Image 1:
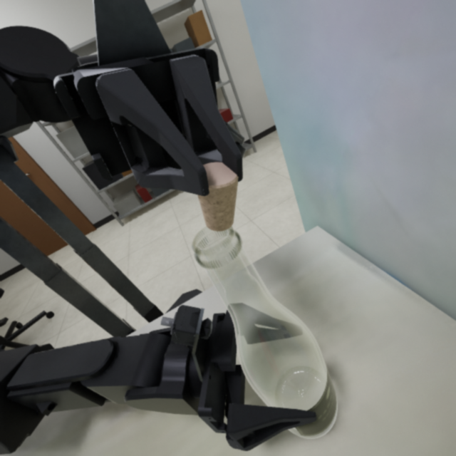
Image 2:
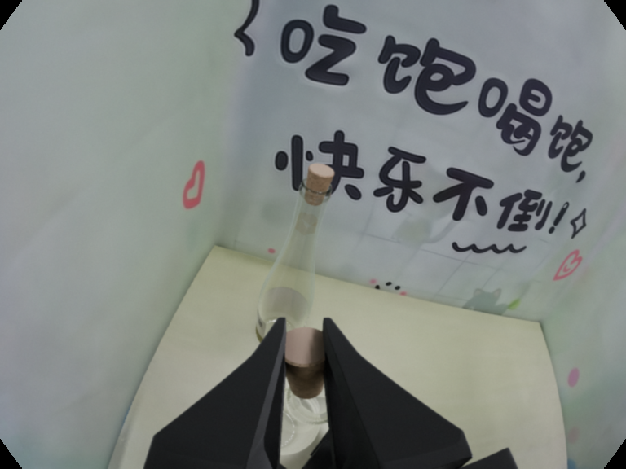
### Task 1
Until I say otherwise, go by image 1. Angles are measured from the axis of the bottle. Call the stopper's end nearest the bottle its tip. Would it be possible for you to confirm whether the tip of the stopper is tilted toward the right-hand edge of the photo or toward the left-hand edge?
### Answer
It is tilted toward the left-hand edge.
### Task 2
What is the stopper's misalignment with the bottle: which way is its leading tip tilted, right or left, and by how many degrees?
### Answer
Left, 15.8 degrees
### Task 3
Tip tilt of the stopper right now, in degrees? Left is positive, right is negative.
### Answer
+15.8°
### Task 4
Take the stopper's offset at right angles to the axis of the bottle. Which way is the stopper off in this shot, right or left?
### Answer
It's off to the right.
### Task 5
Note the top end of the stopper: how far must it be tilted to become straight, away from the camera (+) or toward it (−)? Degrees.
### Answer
16.5°
